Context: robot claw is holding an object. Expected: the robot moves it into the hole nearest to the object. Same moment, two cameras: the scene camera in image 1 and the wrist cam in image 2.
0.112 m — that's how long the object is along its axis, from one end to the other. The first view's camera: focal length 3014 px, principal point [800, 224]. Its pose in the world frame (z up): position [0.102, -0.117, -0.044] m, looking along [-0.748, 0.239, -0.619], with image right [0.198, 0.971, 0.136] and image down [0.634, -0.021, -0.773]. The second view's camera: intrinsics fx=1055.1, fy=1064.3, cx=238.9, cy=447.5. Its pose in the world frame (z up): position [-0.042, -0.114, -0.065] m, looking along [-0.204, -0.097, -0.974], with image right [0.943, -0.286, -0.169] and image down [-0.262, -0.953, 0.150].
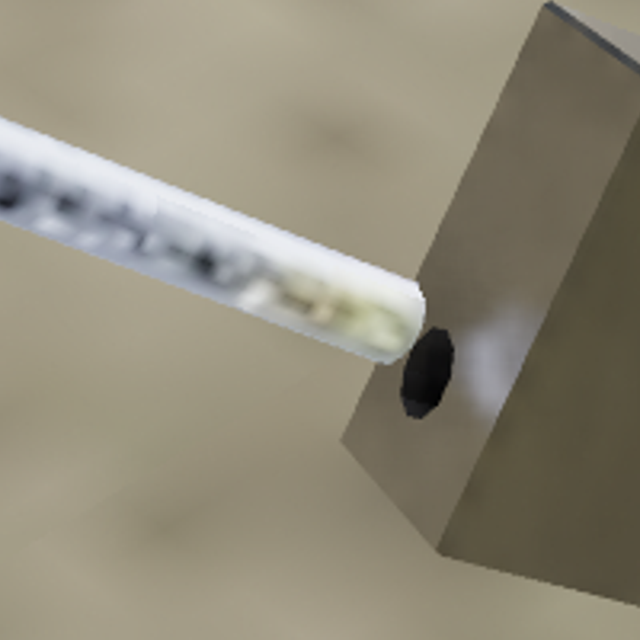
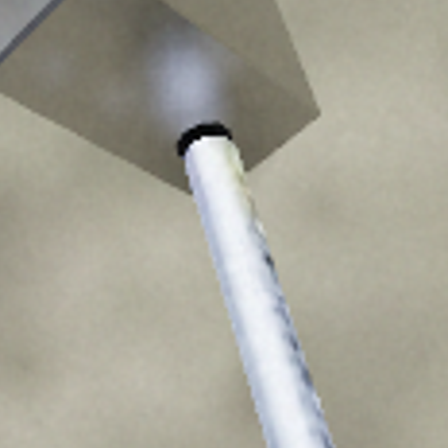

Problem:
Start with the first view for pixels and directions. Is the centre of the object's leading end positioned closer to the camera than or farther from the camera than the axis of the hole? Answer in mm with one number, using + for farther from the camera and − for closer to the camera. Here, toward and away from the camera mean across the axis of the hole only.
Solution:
-3.0
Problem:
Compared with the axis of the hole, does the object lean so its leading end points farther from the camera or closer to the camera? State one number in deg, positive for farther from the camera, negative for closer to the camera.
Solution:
2
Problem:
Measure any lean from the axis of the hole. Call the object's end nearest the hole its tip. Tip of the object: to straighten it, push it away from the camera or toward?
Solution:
Toward
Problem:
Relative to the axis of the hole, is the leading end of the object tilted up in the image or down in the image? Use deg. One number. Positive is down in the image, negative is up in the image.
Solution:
3
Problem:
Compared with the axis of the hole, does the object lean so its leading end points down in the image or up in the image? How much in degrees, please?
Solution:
down, 3°
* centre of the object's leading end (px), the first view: [402, 325]
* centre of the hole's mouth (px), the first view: [427, 373]
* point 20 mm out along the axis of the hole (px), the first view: [186, 301]
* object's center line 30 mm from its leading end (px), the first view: [35, 182]
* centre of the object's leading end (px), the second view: [209, 152]
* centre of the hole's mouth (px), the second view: [204, 143]
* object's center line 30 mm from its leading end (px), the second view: [277, 370]
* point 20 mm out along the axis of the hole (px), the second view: [250, 280]
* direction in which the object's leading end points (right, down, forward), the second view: [-0.24, -0.86, 0.45]
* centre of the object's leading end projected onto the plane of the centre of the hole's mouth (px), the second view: [198, 120]
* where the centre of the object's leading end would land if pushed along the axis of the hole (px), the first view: [458, 342]
